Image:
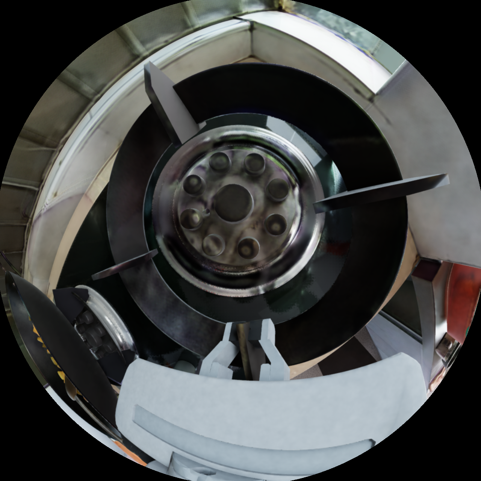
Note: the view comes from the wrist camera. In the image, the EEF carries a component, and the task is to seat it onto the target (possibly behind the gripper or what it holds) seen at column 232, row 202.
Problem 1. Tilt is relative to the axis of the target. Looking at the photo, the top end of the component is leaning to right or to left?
left
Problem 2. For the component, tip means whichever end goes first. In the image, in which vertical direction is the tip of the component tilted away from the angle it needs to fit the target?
Up
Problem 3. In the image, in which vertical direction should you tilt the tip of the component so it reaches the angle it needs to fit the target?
Down
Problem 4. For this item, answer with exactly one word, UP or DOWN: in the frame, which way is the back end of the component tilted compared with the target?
DOWN
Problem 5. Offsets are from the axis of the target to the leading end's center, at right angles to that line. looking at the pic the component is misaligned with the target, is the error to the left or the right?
to the right
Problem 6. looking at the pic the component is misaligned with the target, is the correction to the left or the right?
to the left
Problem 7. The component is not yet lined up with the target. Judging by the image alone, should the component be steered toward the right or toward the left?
Toward the left
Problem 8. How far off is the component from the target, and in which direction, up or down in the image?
25.3 mm down
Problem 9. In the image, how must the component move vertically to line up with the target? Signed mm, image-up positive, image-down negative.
+25.3 mm
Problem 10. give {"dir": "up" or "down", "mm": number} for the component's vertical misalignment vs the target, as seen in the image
{"dir": "down", "mm": 25.3}
